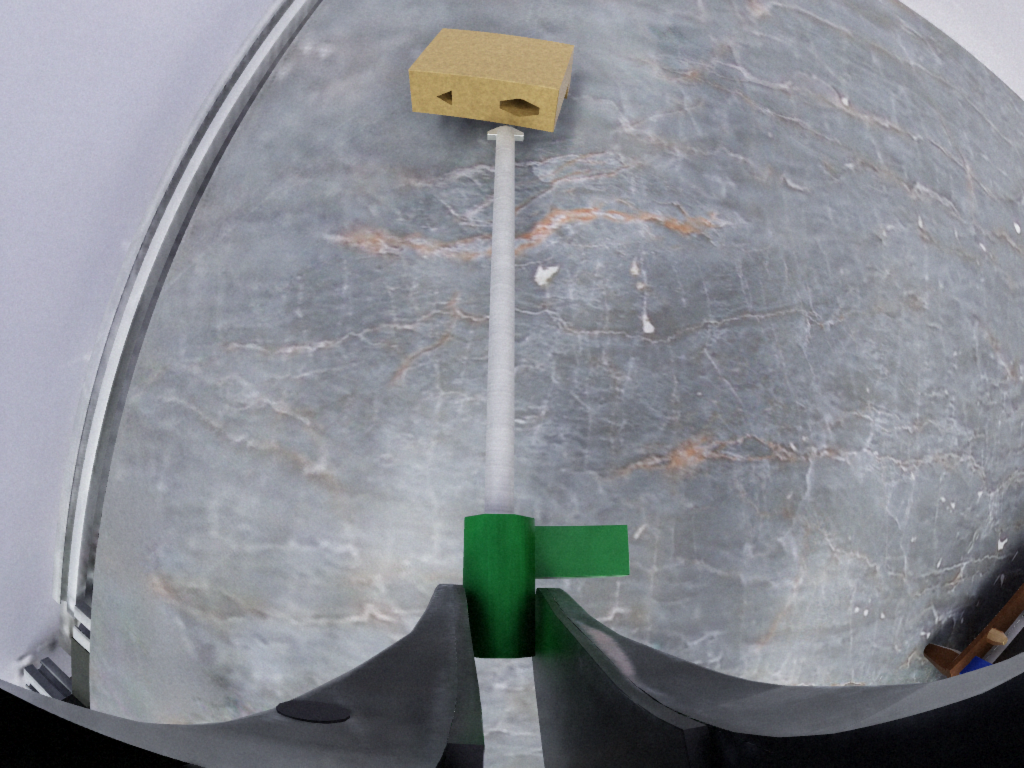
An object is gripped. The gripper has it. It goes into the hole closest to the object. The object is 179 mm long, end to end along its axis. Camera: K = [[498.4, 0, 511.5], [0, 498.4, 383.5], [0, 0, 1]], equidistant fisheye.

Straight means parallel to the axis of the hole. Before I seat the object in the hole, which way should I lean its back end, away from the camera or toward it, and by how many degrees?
Away from the camera, by 4 degrees.
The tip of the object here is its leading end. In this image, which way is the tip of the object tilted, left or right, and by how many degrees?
Left, 12 degrees
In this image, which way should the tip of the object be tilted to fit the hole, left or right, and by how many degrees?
Right, 12 degrees
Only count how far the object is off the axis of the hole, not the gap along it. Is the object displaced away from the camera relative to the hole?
Yes
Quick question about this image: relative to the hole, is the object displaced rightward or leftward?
It's displaced leftward.
